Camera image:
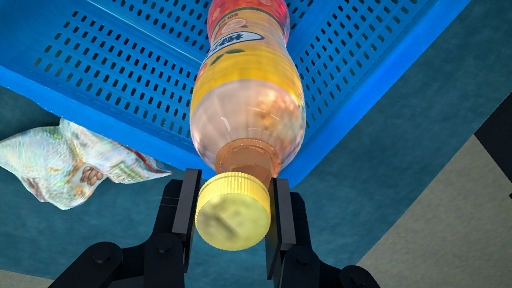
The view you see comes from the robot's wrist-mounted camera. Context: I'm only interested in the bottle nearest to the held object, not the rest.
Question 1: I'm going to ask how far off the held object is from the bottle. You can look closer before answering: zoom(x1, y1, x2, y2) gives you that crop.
zoom(180, 110, 310, 240)
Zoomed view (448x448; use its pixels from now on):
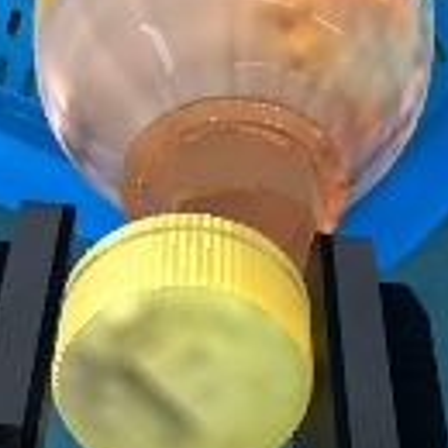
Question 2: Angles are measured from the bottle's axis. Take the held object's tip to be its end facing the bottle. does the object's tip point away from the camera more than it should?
yes
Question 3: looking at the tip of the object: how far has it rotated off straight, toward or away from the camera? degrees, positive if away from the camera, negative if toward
+8.9°
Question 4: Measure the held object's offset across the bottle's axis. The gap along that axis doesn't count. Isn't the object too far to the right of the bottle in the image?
No
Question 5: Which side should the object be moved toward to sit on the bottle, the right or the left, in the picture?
right
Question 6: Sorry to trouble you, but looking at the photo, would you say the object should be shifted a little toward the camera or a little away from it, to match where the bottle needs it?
away
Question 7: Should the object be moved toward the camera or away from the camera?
away from the camera
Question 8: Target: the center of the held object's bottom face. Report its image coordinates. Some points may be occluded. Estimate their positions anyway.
(185, 318)
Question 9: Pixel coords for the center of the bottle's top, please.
(233, 251)
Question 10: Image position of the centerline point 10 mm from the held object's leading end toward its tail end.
(184, 369)
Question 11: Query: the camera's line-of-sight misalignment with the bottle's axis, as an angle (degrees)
42.2
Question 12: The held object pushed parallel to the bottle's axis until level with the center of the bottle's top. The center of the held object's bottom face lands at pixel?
(187, 231)
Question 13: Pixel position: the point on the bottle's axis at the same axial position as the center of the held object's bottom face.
(234, 338)
